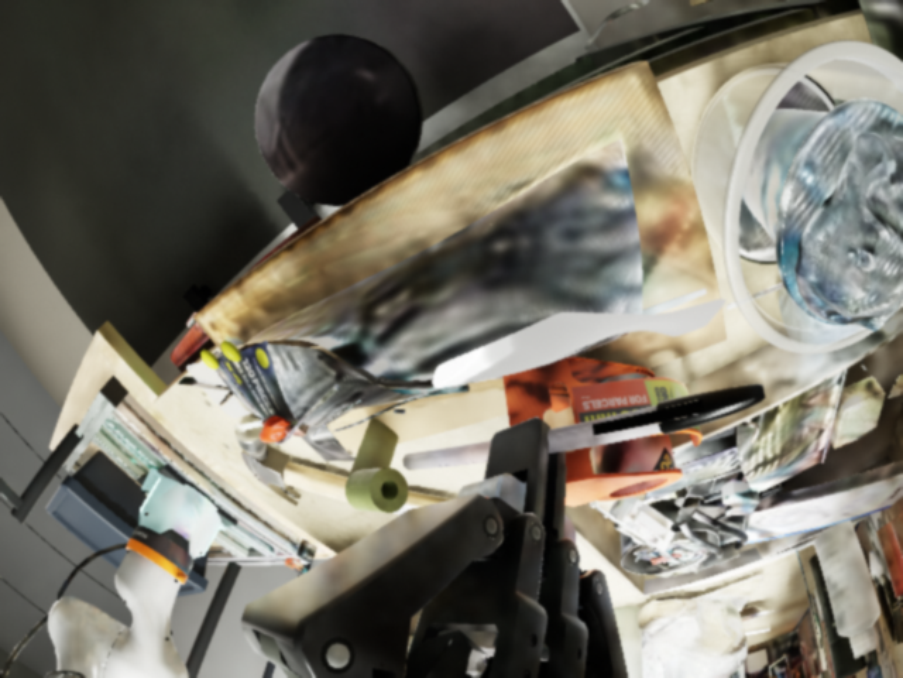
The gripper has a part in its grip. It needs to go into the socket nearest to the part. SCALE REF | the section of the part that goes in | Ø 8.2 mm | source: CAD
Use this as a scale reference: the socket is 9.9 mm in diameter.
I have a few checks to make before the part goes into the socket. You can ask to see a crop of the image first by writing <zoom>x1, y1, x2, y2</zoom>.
<zoom>330, 410, 480, 560</zoom>
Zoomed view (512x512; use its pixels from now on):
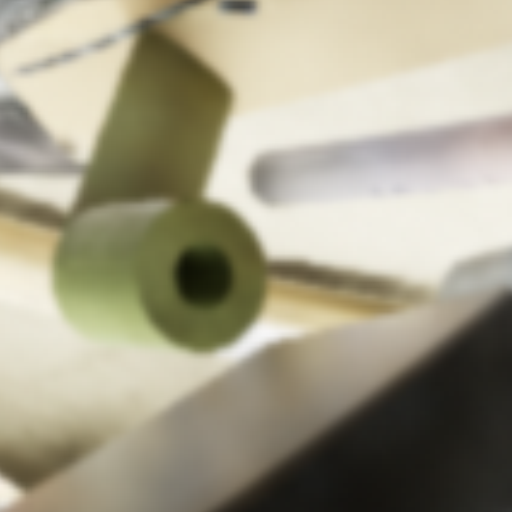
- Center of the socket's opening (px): [204, 275]
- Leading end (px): [269, 178]
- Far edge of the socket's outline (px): [232, 273]
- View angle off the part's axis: 36.4 deg
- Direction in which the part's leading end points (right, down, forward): [-0.67, 0.30, 0.68]
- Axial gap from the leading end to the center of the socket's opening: 12.0 mm
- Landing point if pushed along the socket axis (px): [222, 183]
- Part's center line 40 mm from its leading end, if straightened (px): [464, 153]

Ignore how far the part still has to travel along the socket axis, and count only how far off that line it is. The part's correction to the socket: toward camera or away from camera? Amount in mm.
Toward camera, 4.5 mm.

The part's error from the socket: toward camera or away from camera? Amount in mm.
Away from camera, 4.5 mm.

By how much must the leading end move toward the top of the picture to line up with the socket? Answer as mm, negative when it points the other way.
-13.4
